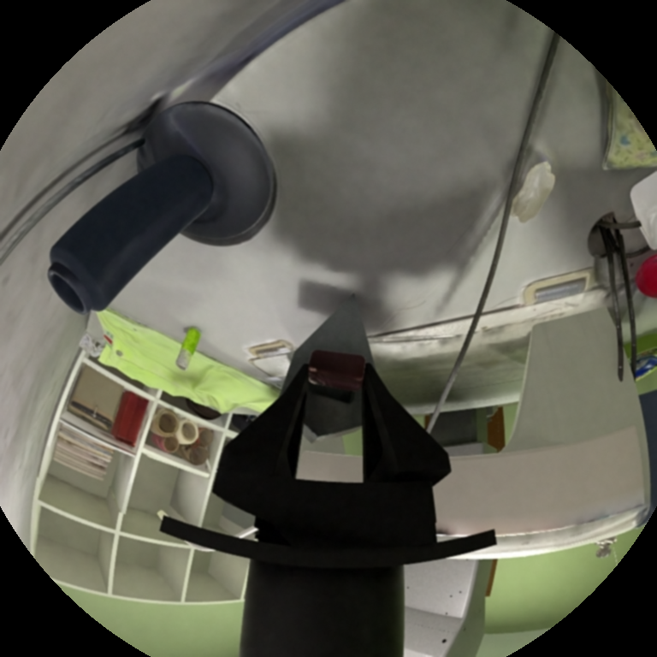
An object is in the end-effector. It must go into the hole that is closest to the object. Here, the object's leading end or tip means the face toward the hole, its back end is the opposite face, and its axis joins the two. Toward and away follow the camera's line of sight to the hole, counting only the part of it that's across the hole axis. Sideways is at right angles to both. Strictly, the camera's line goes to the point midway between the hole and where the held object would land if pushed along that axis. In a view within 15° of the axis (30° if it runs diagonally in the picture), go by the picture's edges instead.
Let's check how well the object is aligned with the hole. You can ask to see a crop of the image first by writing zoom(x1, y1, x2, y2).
zoom(270, 330, 380, 440)
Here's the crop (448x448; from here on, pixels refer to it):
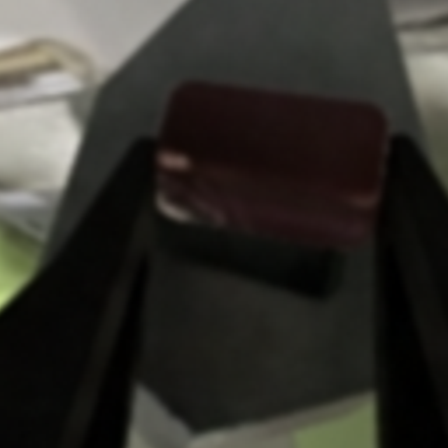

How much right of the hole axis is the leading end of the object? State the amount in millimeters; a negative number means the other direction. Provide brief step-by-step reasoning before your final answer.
Leading end at (269, 195), hole at (248, 232)
Gap along the axis ≈ 16.4 mm
Pushed straight in, it lands at (249, 230)
Its miss has a component of 0.2 px right
Scale that way ≈ 6.08 px/mm
Offset = 0.2 / 6.08 = 0.0 mm
So: 0.0

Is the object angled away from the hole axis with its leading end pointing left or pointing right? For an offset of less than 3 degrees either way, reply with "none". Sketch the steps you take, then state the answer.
Leading end at (269, 195)
20 mm back along its center line: (257, 138)
If it were straight, that would be at (298, 142)
The difference has a component of 38.1 px left
At about 7.48 px/mm, that's 38.1 / 7.48 = 5.1 mm
Its back end leans asin(5.1 / 20) = 15° that way, so its leading end points right
So: Right

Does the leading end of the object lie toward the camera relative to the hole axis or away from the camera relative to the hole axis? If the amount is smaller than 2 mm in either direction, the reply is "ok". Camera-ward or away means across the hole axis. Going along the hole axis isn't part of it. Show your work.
Leading end at (269, 195), hole at (248, 232)
Gap along the axis ≈ 16.4 mm
Pushed straight in, it lands at (249, 230)
Its miss has a component of 2.0 px away from the camera
Scale that way ≈ 5.63 px/mm
Offset = 2.0 / 5.63 = 0.4 mm
So: ok

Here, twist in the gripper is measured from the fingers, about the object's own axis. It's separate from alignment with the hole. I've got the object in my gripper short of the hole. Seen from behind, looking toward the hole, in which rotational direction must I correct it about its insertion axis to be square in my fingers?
Counter-clockwise

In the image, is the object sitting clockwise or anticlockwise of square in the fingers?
clockwise

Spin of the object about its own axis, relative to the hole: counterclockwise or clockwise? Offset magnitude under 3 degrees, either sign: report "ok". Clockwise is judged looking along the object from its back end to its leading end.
ok

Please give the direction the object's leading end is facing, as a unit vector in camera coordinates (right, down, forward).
[0.11, 0.55, 0.83]

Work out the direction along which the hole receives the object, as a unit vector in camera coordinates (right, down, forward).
[-0.17, 0.52, 0.83]
